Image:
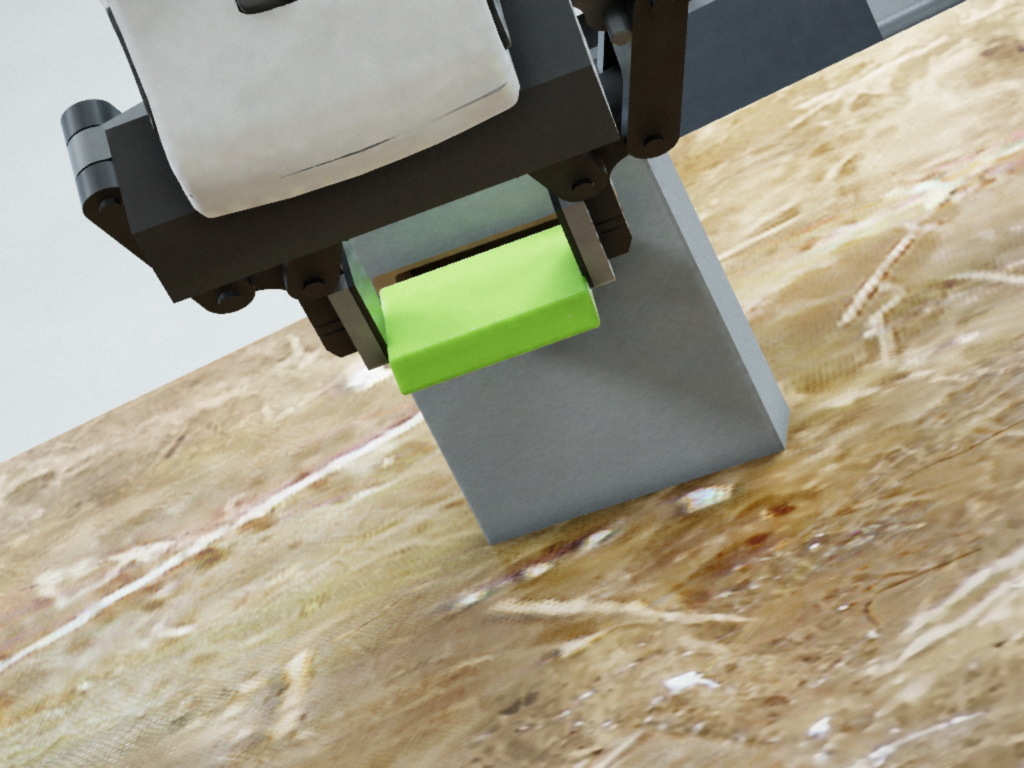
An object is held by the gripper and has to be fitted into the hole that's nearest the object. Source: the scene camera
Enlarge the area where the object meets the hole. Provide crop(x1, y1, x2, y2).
crop(260, 160, 720, 620)
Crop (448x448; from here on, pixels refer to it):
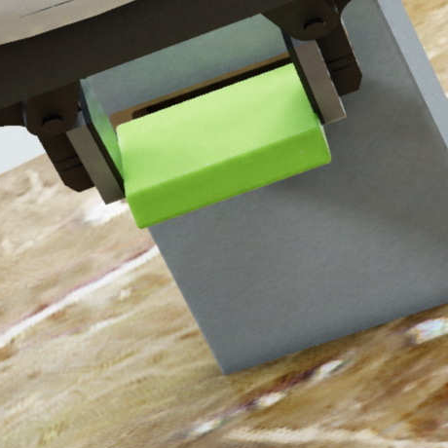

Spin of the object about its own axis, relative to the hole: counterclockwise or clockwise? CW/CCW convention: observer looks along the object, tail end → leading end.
clockwise

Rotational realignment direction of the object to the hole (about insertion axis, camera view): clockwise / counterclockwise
counterclockwise

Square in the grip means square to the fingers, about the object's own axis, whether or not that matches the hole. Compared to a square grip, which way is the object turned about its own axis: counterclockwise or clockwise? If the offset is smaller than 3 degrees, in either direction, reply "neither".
neither

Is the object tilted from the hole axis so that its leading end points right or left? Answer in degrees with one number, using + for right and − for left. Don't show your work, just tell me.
-9

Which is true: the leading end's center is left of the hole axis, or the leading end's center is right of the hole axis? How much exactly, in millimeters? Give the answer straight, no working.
left, 3 mm

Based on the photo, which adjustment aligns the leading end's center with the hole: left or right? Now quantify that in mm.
right, 3 mm

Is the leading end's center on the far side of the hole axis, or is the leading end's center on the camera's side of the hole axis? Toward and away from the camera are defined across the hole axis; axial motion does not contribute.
camera's side

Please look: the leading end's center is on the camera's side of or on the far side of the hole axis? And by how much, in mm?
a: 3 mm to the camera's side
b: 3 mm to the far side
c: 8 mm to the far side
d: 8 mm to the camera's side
a

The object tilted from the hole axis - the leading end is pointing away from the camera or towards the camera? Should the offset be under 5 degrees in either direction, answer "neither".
away

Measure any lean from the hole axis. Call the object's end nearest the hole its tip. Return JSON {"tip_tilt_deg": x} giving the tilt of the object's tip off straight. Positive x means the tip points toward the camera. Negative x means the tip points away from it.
{"tip_tilt_deg": -11}
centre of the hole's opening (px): [231, 100]
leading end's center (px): [214, 109]
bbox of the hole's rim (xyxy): [129, 47, 335, 152]
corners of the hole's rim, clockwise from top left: [129, 112], [315, 47], [335, 88], [150, 152]
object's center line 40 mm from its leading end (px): [224, 167]
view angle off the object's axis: 20 degrees
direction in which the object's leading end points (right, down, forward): [-0.07, -0.36, 0.93]
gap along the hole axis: 12 mm
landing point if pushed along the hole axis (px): [221, 87]
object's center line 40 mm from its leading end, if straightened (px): [191, 188]
